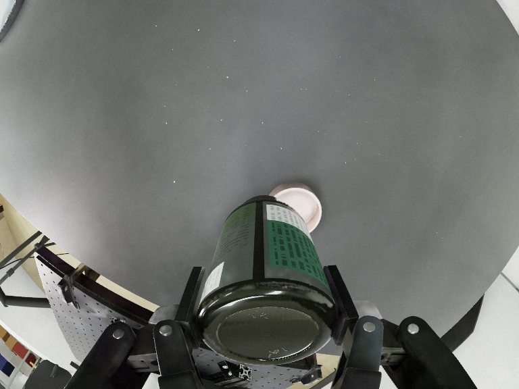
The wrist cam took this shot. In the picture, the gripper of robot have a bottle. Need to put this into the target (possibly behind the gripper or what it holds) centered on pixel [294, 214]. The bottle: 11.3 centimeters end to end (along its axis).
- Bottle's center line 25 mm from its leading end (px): [264, 236]
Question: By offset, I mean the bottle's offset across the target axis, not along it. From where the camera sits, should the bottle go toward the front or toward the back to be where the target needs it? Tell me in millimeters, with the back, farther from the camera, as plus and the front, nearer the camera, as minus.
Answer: +8 mm
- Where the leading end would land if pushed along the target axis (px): [263, 211]
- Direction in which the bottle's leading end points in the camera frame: [0.00, -0.35, 0.94]
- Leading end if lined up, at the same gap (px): [296, 224]
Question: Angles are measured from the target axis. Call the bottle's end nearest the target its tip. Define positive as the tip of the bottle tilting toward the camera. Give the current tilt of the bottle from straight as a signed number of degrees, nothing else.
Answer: -2
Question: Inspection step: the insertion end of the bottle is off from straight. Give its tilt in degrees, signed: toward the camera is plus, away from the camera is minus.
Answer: -2°
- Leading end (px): [264, 221]
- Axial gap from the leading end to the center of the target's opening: 19 mm
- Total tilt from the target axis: 2 degrees
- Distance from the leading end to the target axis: 28 mm
